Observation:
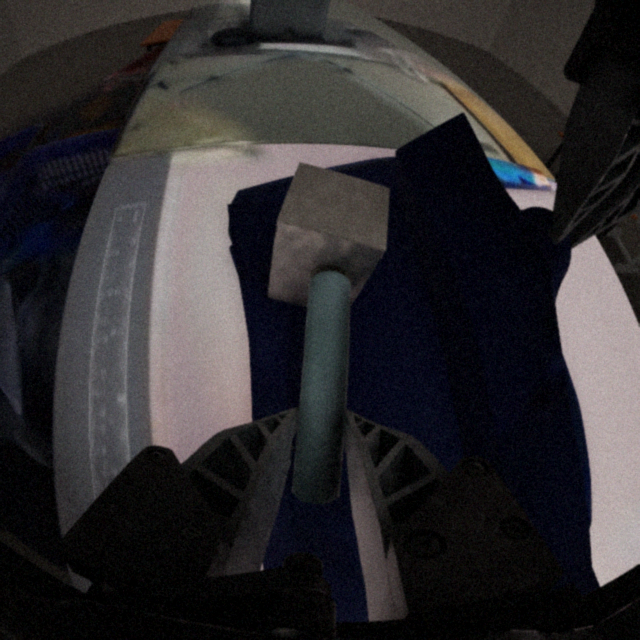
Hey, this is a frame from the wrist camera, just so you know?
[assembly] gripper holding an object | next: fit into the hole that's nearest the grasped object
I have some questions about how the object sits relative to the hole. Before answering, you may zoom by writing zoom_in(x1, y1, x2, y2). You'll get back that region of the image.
zoom_in(190, 170, 440, 420)
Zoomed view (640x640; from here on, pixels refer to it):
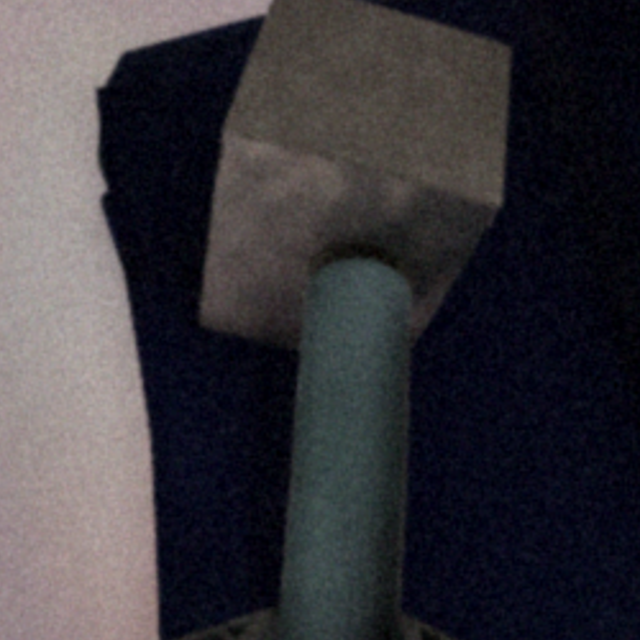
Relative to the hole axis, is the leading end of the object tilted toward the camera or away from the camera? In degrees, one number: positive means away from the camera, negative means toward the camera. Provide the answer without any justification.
-6
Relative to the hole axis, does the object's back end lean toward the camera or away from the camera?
Away
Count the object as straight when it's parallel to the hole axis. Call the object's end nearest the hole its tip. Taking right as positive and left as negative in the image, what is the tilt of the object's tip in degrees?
-7°
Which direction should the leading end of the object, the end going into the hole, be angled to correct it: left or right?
right
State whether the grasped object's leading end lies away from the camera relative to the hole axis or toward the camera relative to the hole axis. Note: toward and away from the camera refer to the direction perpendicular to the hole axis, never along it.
Toward
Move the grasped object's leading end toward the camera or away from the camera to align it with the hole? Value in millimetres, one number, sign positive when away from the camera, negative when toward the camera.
2
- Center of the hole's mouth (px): (360, 274)
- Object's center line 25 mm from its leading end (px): (350, 413)
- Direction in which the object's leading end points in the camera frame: [0.07, -0.94, 0.34]
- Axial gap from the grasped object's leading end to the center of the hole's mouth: 1 mm
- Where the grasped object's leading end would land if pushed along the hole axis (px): (360, 267)
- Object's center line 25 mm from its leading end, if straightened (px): (333, 404)
